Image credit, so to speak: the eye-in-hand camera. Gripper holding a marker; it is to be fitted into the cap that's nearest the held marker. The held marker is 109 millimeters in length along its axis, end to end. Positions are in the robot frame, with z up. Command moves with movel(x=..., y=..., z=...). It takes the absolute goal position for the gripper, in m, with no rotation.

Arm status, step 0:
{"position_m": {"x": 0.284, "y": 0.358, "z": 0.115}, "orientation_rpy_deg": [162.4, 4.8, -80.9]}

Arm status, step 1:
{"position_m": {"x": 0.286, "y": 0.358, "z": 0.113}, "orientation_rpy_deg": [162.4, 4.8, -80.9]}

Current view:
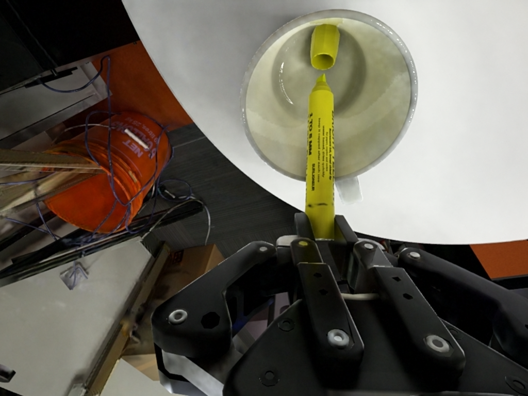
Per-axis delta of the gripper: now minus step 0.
{"x": 0.002, "y": 0.000, "z": -0.002}
